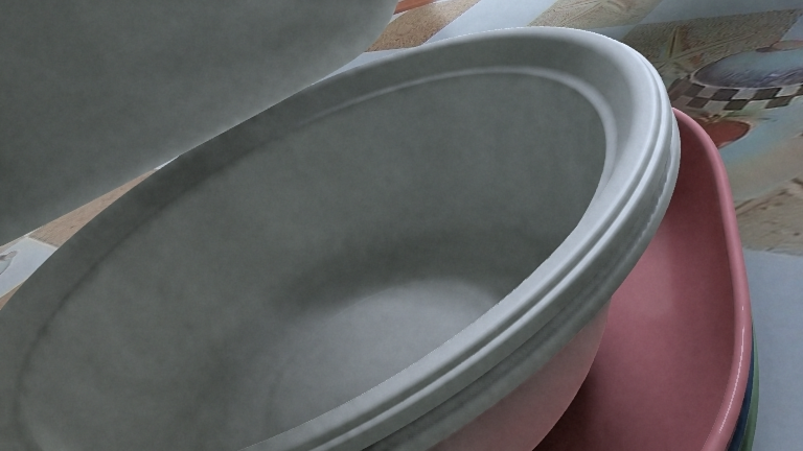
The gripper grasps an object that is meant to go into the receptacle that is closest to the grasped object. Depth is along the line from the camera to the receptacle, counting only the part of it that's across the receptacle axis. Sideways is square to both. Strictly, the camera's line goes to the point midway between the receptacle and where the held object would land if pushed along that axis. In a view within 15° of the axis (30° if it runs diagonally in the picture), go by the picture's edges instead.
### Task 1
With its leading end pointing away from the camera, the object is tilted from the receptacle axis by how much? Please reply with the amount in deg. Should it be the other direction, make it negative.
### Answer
-13
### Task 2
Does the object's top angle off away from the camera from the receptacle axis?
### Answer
yes
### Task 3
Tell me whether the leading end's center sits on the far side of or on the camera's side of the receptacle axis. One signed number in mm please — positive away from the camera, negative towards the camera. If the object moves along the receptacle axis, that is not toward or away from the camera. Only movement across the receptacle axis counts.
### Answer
-2.5
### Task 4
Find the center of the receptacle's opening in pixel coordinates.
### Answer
(289, 198)
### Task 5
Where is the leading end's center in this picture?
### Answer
(180, 151)
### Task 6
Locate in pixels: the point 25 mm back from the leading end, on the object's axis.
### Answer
(100, 17)
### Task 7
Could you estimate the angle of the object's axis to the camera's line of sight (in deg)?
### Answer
89 deg
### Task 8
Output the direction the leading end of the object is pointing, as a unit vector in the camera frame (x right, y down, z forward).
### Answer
[0.45, 0.86, 0.24]
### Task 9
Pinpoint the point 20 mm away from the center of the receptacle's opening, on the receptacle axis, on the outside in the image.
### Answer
(235, 106)
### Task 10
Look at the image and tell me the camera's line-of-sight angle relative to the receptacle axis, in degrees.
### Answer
69 deg
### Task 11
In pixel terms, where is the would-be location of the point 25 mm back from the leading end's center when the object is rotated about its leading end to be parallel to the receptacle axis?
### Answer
(95, 17)
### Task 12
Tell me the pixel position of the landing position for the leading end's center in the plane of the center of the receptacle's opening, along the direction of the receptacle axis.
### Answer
(233, 236)
